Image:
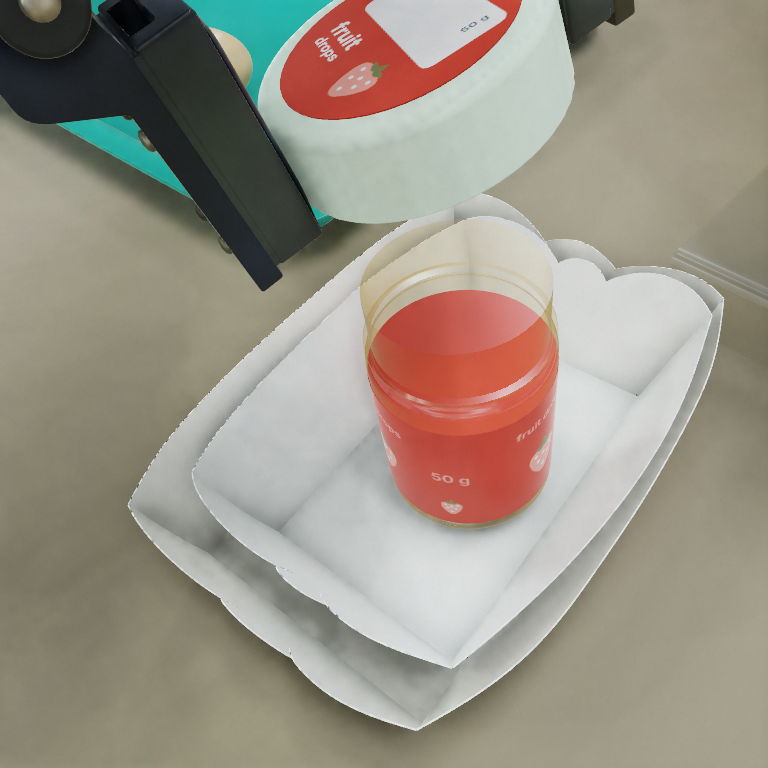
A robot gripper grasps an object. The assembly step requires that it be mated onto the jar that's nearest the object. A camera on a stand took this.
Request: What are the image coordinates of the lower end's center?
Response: (427, 120)
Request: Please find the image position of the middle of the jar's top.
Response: (454, 281)
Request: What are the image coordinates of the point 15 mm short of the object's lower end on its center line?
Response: (399, 49)
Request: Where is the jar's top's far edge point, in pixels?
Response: (448, 218)
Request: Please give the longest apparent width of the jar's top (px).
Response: 195 px
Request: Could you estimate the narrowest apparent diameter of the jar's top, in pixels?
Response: 136 px
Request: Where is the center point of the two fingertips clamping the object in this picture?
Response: (435, 154)
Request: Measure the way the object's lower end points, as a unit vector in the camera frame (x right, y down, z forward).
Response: [0.37, 0.56, 0.74]
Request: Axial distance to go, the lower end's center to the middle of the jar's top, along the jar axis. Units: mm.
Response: 48 mm
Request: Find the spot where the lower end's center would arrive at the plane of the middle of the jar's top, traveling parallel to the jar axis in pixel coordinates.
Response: (446, 299)
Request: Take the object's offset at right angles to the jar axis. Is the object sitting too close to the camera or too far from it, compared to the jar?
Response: Too close
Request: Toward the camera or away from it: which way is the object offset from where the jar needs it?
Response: Toward
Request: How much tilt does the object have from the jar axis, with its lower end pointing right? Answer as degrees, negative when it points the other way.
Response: 14
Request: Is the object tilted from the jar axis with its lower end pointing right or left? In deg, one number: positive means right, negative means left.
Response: 14
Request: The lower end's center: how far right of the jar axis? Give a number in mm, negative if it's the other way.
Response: -2
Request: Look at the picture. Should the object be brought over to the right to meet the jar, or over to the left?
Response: right
